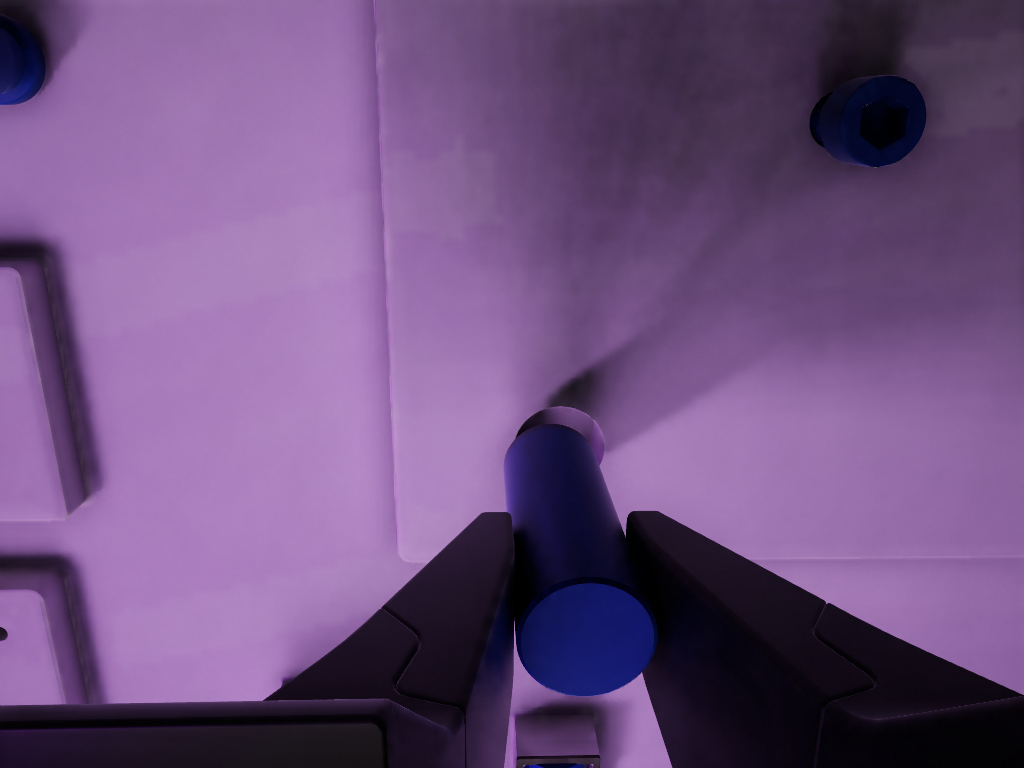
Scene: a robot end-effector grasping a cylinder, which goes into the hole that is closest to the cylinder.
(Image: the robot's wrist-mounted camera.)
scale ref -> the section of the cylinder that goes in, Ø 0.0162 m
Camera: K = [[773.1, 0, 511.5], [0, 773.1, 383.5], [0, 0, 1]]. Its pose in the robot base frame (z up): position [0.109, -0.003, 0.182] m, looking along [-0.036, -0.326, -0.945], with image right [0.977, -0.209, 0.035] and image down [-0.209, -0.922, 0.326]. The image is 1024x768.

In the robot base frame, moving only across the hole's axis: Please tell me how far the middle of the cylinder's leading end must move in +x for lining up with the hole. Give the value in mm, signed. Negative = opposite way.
+2.3
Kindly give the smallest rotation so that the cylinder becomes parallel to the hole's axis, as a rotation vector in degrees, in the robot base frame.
[1, 0, 0]
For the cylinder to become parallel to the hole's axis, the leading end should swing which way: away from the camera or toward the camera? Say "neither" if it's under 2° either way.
neither
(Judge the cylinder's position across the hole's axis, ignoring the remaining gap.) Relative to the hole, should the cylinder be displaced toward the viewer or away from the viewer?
Away from the viewer
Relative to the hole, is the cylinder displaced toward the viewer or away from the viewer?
Toward the viewer
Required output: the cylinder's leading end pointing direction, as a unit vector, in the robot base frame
[0.00, -0.02, -1.00]
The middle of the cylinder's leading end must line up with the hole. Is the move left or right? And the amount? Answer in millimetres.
Right, 2.3 mm
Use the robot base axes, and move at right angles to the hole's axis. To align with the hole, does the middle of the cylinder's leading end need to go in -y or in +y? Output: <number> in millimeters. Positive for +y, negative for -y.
-1.9
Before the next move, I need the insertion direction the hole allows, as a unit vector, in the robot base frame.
[0.00, 0.00, -1.00]
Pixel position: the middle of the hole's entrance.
(559, 449)
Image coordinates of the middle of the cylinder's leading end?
(549, 466)
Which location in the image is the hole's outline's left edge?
(514, 458)
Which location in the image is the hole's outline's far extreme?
(567, 489)
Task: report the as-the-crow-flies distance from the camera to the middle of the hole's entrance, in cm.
14.5 cm
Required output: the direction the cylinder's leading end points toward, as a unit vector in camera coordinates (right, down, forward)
[-0.03, -0.31, 0.95]
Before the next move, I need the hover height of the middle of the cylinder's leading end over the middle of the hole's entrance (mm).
10.2 mm
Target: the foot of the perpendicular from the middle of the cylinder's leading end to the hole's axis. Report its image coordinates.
(564, 473)
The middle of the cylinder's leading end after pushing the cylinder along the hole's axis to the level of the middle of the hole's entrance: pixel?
(545, 442)
